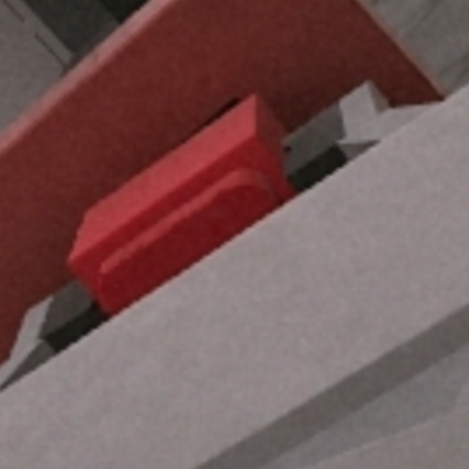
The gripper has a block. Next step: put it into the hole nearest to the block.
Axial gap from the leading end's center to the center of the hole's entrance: 0.7 mm
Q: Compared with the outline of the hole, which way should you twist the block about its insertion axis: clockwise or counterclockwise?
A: Twist it counterclockwise.
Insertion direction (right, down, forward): [0.11, -0.25, 0.96]
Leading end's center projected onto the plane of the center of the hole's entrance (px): (233,233)
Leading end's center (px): (233,235)
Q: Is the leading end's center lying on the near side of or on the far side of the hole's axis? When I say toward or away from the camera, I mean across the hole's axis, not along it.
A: Near side
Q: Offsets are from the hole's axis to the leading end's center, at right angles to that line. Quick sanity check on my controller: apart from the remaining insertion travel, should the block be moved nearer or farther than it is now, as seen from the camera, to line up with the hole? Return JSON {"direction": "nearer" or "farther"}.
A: {"direction": "farther"}
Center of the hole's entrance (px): (227,242)
